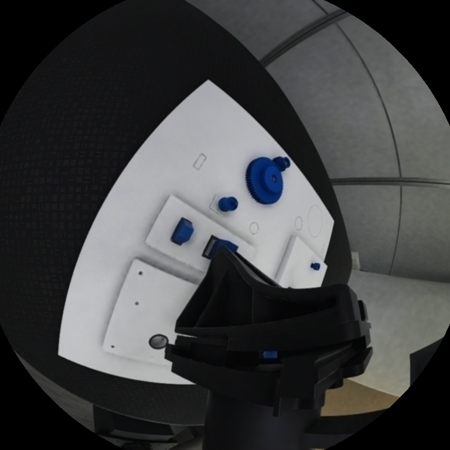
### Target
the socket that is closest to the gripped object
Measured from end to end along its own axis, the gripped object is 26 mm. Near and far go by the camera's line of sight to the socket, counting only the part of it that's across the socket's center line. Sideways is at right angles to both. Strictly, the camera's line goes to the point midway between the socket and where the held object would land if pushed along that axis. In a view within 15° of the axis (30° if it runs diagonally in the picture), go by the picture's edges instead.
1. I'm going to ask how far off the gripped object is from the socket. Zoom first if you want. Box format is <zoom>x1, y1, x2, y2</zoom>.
<zoom>190, 190, 290, 290</zoom>
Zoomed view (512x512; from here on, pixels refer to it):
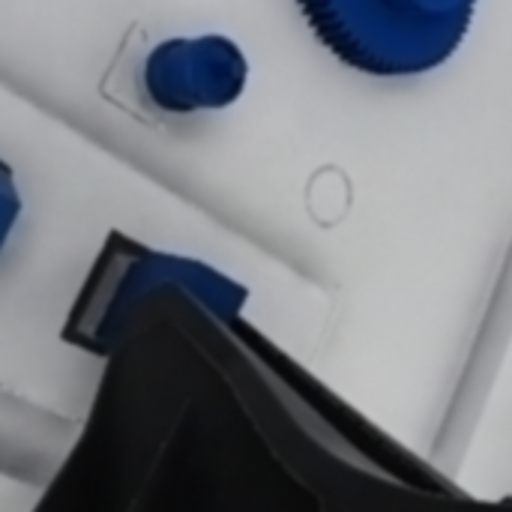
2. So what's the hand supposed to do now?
Shift the gripped object 1 mm toward the top of the picture and 2 mm nearer to the camera. Then push it straight in.
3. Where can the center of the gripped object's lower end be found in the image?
(128, 306)
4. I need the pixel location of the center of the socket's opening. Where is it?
(116, 298)
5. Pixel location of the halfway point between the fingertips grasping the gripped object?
(182, 307)
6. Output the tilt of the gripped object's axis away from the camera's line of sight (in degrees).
28
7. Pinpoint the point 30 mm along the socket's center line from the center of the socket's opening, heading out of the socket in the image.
(199, 325)
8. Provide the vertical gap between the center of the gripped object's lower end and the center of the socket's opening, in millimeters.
2
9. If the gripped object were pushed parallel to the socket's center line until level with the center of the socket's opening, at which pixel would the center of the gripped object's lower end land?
(122, 304)
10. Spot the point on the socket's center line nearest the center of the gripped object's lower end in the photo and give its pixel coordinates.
(122, 300)
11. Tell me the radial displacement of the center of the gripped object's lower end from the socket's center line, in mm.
2
